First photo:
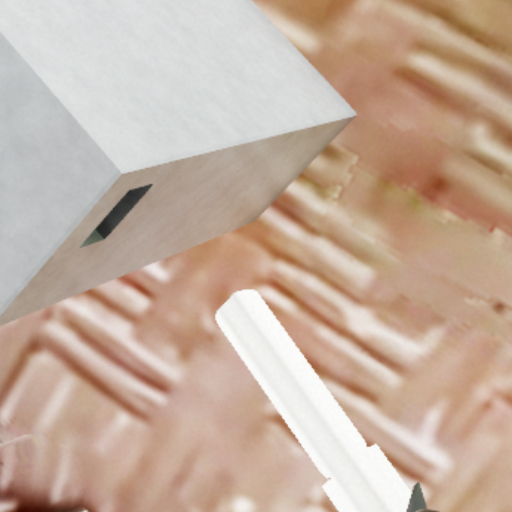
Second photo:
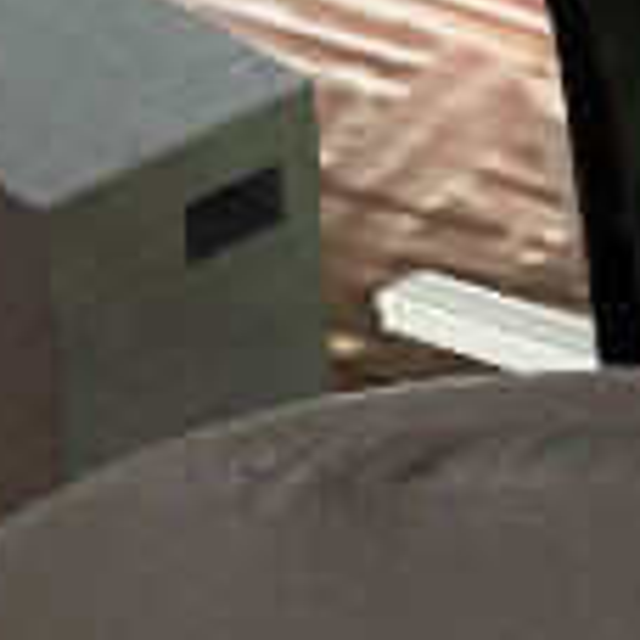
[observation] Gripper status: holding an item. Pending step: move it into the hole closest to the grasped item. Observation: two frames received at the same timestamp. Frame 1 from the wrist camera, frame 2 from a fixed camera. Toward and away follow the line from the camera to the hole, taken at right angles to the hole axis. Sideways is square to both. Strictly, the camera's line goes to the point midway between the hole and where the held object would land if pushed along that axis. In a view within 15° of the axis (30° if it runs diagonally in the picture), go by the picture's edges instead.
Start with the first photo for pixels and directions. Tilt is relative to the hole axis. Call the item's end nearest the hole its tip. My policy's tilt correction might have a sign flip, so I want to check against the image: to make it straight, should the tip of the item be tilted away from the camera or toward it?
The tip should be tilted toward the camera.

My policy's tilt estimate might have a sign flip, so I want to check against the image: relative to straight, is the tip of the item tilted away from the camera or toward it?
The tip is tilted away from the camera.

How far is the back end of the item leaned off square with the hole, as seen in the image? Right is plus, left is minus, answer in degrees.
-5.3°

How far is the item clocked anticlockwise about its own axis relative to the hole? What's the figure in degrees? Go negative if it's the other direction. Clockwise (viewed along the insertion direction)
+0.4

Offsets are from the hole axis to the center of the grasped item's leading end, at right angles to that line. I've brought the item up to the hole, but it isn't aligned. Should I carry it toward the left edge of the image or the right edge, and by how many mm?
The left edge, 4 mm

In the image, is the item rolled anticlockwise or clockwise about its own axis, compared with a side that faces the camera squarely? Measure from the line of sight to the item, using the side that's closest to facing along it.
Anticlockwise
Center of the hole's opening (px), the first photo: (116, 215)
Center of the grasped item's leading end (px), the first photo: (232, 300)
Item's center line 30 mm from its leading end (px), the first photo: (380, 510)
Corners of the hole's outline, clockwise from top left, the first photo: (128, 190), (154, 183), (105, 239), (77, 248)
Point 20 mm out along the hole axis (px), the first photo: (219, 337)
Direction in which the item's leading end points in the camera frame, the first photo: [-0.56, -0.74, 0.37]
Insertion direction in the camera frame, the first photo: [-0.65, -0.73, 0.19]
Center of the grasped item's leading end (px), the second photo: (400, 297)
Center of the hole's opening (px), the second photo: (234, 212)
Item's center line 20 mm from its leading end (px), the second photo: (558, 348)
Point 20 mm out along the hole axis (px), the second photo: (386, 303)
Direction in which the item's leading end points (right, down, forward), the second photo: [-0.58, -0.22, 0.78]
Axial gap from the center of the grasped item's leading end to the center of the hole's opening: 18 mm
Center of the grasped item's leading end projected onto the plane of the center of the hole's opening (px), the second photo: (266, 218)
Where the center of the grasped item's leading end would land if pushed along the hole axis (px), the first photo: (141, 194)
